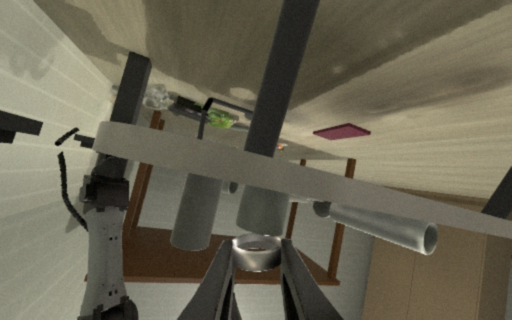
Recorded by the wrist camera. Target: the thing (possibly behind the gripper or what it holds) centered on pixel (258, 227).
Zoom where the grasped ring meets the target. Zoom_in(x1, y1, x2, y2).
zoom_in(200, 190, 310, 300)
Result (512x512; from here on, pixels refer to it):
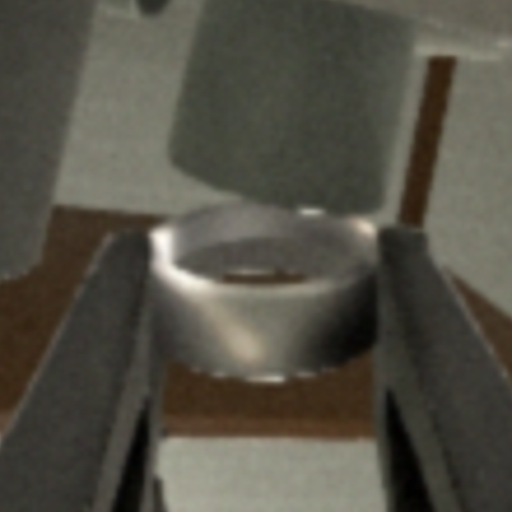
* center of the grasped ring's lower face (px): (264, 240)
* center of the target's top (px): (274, 175)
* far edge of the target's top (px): (279, 151)
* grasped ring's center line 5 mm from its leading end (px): (264, 287)
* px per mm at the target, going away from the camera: 2.1
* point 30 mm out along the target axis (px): (217, 440)
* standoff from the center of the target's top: 5.1 mm
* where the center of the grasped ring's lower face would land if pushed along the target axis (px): (274, 192)
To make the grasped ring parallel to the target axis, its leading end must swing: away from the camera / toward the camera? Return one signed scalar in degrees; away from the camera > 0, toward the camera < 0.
4
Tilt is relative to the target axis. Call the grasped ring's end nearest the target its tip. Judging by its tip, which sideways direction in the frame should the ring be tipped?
Right
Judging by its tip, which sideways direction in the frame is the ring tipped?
Left
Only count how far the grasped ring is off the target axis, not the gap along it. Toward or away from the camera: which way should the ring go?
Away from the camera
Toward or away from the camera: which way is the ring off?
Toward the camera
